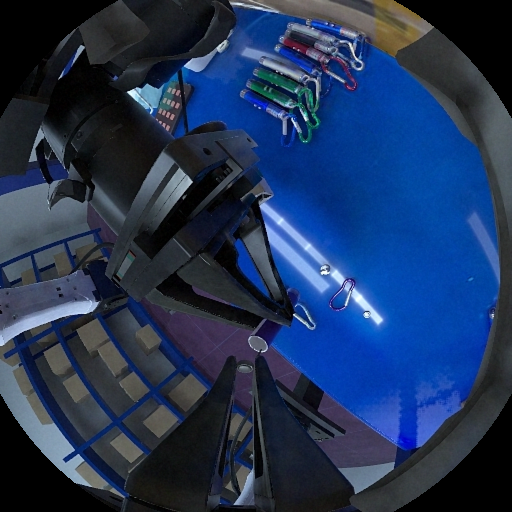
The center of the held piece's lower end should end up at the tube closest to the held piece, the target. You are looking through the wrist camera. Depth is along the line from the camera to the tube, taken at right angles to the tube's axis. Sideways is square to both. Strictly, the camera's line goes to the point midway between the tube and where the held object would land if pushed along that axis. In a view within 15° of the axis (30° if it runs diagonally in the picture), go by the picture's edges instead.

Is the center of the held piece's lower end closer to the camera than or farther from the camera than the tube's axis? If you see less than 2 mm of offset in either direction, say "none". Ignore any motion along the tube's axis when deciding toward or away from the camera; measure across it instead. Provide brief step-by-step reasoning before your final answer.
Leading end at (245, 364), tube at (257, 344)
Gap along the axis ≈ 13.5 mm
Pushed straight in, it lands at (257, 348)
Its miss has a component of 3.9 px farther from the camera
Scale that way ≈ 1.07 px/mm
Offset = 3.9 / 1.07 = 3.6 mm
Final answer: Farther
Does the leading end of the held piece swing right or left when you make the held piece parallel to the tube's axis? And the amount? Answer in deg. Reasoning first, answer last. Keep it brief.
Leading end at (245, 364)
10 mm back along its center line: (244, 379)
If it were straight, that would be at (234, 377)
The difference has a component of 8.8 px right
At about 2.01 px/mm, that's 8.8 / 2.01 = 4.4 mm
Its tail end leans asin(4.4 / 10) = 26° that way, so its leading end points left
Final answer: Right, 26°
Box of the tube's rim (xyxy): [249, 336, 266, 351]
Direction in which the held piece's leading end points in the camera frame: [0.02, -0.39, 0.92]
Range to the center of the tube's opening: 11.5 cm
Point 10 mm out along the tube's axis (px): (248, 355)
